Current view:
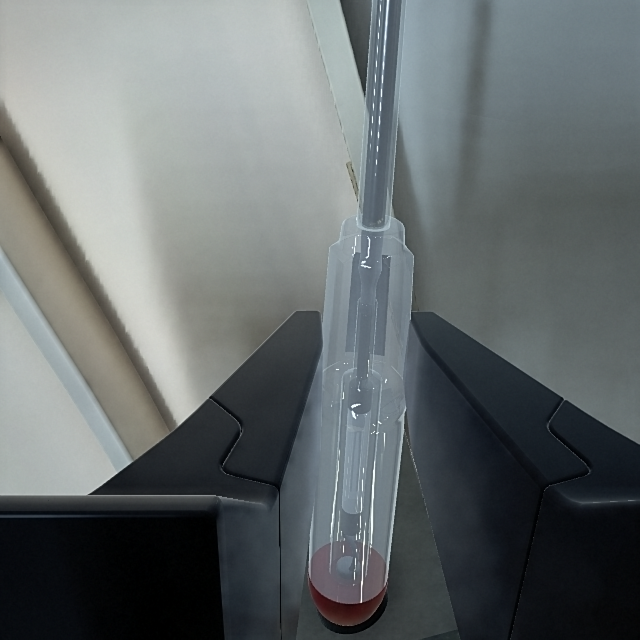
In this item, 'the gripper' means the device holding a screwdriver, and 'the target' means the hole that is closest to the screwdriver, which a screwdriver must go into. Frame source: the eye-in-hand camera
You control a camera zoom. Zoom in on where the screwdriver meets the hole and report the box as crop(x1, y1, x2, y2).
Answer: crop(170, 260, 550, 640)
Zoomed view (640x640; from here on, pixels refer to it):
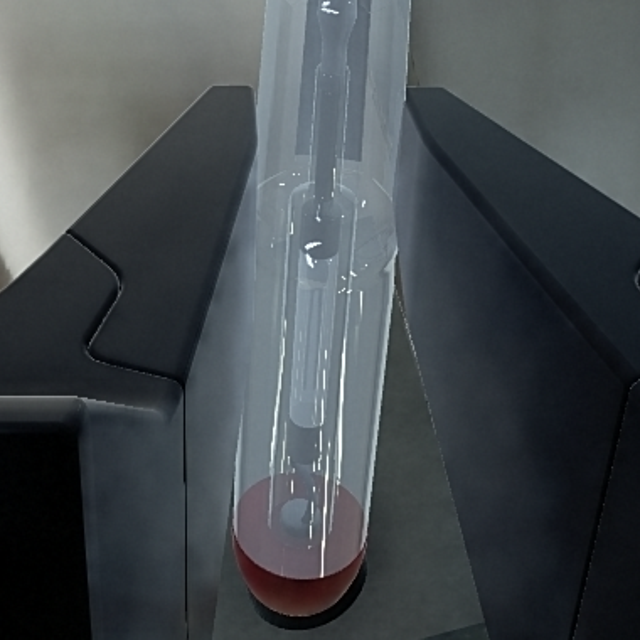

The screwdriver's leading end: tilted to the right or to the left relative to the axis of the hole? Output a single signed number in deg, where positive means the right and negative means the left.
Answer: -18

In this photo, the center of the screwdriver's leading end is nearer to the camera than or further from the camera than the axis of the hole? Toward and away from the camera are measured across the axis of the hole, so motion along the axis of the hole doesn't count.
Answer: Nearer

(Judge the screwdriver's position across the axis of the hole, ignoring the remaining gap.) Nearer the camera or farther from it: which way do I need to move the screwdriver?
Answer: Farther from it.

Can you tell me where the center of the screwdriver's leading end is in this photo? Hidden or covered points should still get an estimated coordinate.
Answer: (296, 575)

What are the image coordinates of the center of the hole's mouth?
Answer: (306, 572)

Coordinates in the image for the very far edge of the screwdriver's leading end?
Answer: (279, 533)

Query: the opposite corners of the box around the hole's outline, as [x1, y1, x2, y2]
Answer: [246, 518, 366, 630]

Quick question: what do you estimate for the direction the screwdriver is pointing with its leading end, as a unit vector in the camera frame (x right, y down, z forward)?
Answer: [-0.03, 0.87, 0.49]

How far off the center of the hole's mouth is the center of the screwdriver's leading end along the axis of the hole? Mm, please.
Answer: 15.2 mm

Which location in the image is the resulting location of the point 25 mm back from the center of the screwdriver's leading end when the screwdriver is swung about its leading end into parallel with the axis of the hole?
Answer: (233, 430)

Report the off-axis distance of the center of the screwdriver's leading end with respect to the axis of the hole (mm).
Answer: 11.6
